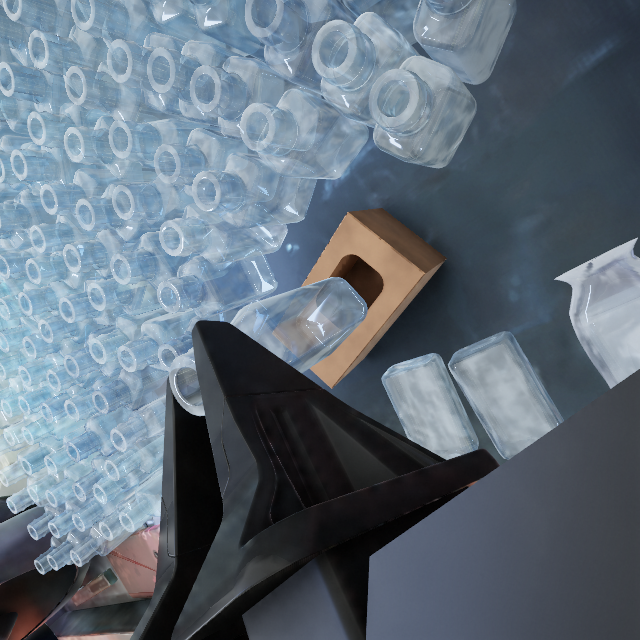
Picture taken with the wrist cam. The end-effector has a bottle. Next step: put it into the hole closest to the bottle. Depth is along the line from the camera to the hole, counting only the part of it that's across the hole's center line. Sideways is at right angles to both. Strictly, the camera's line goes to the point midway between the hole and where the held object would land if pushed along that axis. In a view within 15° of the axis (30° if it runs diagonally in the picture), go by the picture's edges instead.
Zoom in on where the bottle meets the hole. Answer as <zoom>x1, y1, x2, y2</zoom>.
<zoom>160, 170, 470, 480</zoom>
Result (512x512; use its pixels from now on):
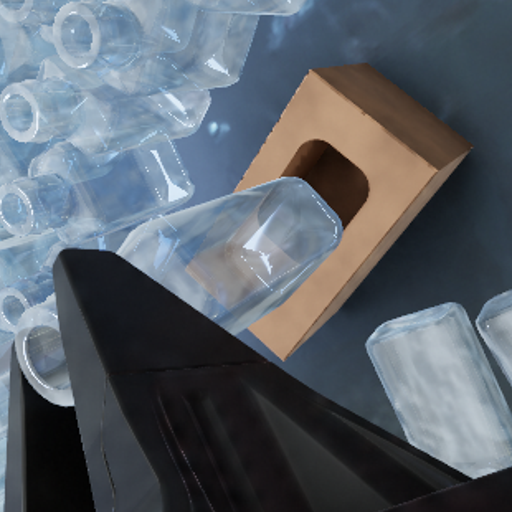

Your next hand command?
Tilt the bottle's rear end 2.4° toward the bottom of the picture, pivoting on its leading end. Turn it 5.6° anticlockwise, as seen from its rear end. Move the bottle 5 mm toward the top of the picture and 2 mm away from the viewer. Then guide it straight in.

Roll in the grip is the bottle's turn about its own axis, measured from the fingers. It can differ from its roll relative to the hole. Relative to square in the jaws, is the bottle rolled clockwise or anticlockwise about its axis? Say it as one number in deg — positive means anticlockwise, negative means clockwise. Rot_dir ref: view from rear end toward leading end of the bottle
-4.4

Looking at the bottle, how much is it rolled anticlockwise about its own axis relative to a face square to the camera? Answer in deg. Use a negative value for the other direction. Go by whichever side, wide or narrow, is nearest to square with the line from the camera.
+18.9
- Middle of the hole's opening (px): (310, 204)
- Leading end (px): (285, 240)
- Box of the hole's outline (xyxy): [258, 140, 368, 264]
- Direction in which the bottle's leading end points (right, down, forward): [0.51, -0.25, 0.83]
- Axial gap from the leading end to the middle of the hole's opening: 26 mm
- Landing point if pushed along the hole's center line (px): (324, 217)
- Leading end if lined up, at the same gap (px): (270, 225)
